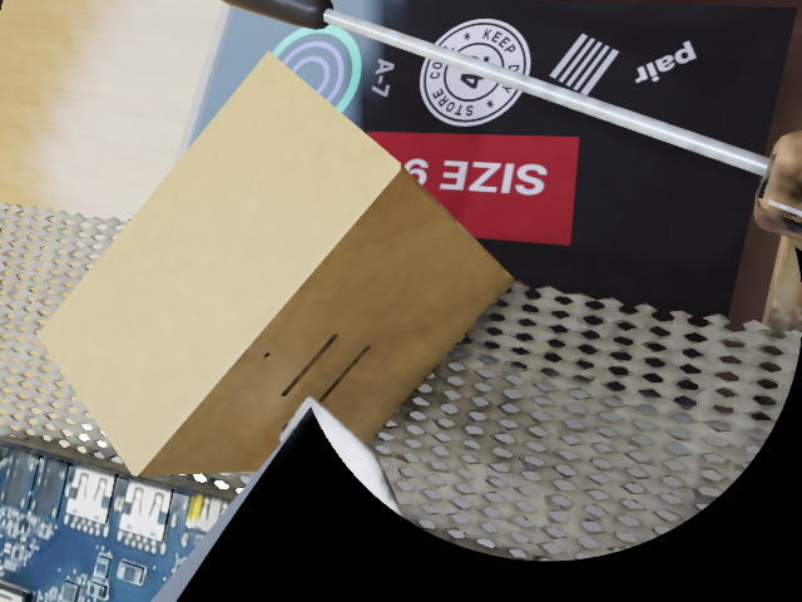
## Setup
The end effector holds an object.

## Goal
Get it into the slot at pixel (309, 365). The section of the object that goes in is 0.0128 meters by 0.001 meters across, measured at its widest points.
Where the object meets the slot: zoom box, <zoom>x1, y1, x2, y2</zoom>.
<zoom>160, 280, 430, 550</zoom>
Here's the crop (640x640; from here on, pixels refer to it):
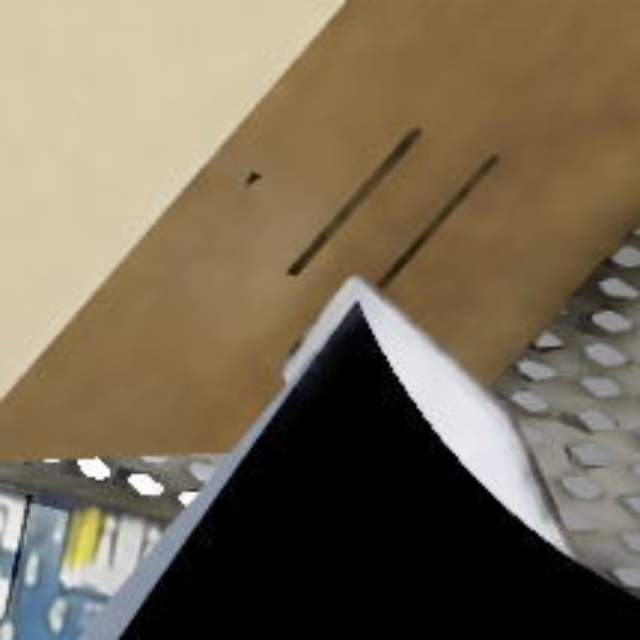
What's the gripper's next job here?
Tilt the object's back end 8 degrees farther from the camera, pivoting on its leading end. Twist it 14 degrees clockwise, as seen from its back end. Move the object 7.2 mm right and 6.8 mm closer to the camera. Then push it straight in.
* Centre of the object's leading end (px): [312, 316]
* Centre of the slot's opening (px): [354, 202]
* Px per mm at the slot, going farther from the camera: 6.4
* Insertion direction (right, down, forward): [-0.66, -0.64, 0.40]
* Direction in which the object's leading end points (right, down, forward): [-0.63, -0.58, 0.52]
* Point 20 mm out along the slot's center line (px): [549, 417]
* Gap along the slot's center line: 1.3 mm
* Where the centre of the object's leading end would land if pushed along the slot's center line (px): [300, 303]
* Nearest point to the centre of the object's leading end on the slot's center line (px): [366, 215]
